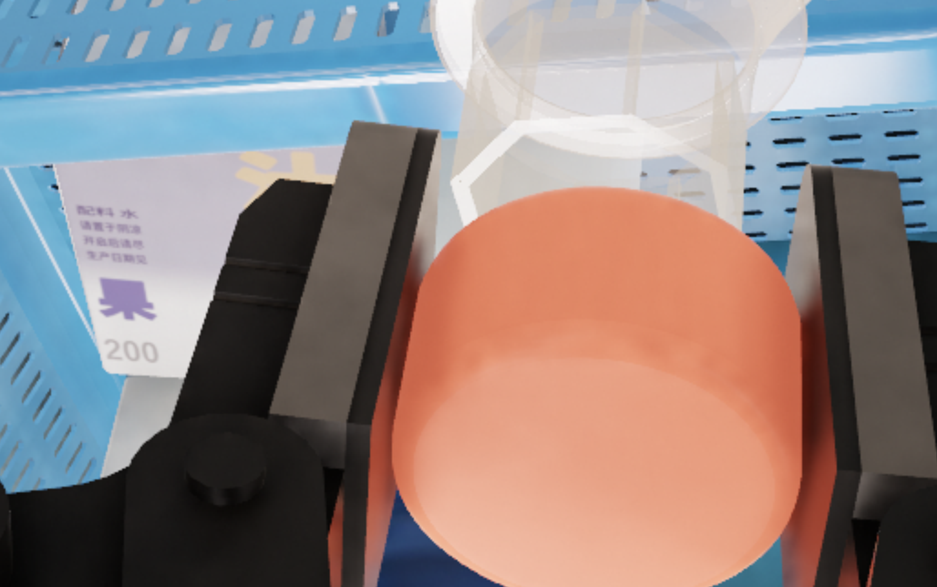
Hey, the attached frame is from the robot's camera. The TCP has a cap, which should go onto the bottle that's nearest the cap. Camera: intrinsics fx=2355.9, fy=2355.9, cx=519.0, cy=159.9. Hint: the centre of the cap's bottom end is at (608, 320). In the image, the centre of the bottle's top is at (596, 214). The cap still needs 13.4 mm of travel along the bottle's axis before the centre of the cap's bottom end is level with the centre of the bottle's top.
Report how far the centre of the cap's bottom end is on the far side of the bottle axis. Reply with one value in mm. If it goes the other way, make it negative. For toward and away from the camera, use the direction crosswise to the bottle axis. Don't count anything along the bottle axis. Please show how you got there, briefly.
Leading end at (608, 320), bottle at (596, 214)
Gap along the axis ≈ 13.4 mm
Pushed straight on, it lands at (619, 190)
Its miss has a component of 26.4 px toward the camera
Scale that way ≈ 8.21 px/mm
Offset = 26.4 / 8.21 = 3.2 mm
=> -3.2
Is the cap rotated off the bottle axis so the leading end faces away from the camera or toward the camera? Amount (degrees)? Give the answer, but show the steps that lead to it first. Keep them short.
Leading end at (608, 320)
10 mm back along its center line: (599, 416)
If it were straight, that would be at (598, 426)
The difference has a component of 9.7 px toward the camera
At about 8.1 px/mm, that's 9.7 / 8.1 = 1.2 mm
Its rear end leans asin(1.2 / 10) = 7° that way, so its leading end points away from the camera
=> away, 7°
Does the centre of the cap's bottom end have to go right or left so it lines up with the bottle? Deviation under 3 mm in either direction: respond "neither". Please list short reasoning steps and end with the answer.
Leading end at (608, 320), bottle at (596, 214)
Gap along the axis ≈ 13.4 mm
Pushed straight on, it lands at (619, 190)
Its miss has a component of 20.9 px right
Scale that way ≈ 12.43 px/mm
Offset = 20.9 / 12.43 = 1.7 mm
=> neither
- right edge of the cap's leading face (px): (799, 339)
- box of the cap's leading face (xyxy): [418, 175, 800, 450]
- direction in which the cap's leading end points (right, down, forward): [0.09, -0.65, 0.76]
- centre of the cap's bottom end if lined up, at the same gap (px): (583, 344)
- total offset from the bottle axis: 3.6 mm
